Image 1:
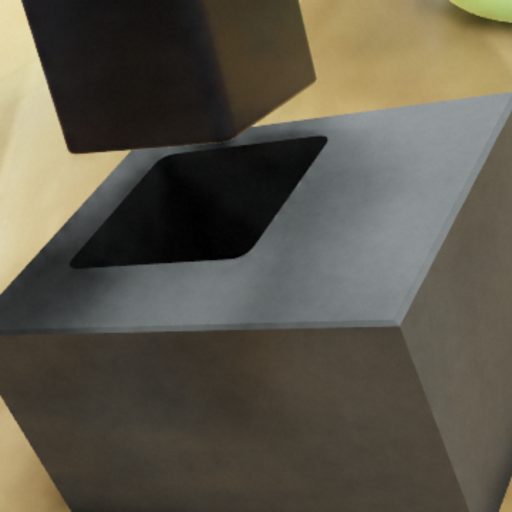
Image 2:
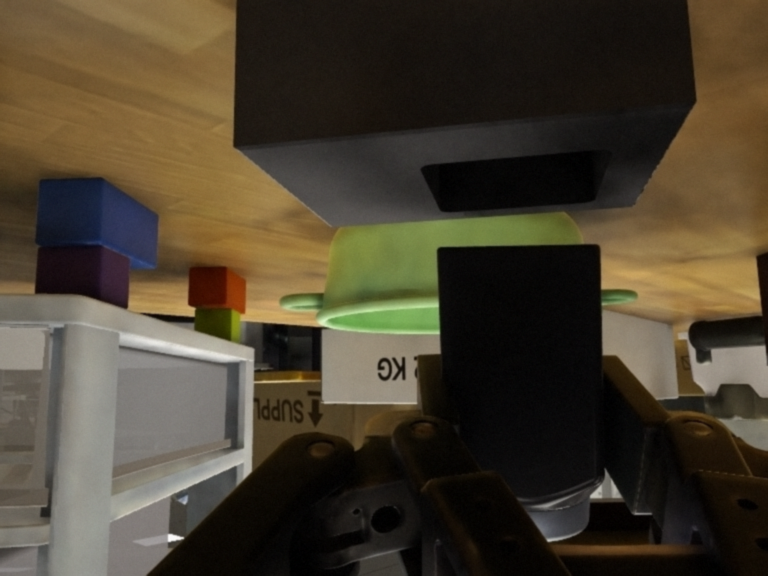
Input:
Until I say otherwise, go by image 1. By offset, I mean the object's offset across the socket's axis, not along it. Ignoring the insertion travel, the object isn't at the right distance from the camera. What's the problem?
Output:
It's too far from the camera.
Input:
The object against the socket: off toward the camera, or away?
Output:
away
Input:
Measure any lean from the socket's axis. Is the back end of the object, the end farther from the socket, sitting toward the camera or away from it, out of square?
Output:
Away from it
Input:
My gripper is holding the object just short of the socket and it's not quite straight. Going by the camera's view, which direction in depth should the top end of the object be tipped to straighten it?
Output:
Toward the camera
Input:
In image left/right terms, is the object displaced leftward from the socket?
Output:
No
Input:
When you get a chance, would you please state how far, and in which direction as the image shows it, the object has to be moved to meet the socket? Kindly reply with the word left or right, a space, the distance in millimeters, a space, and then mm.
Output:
left 5.5 mm
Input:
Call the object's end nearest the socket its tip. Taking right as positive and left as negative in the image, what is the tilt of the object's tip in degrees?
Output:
-9°
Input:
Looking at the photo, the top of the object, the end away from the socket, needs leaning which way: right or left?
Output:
left
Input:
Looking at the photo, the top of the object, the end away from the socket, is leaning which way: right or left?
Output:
right
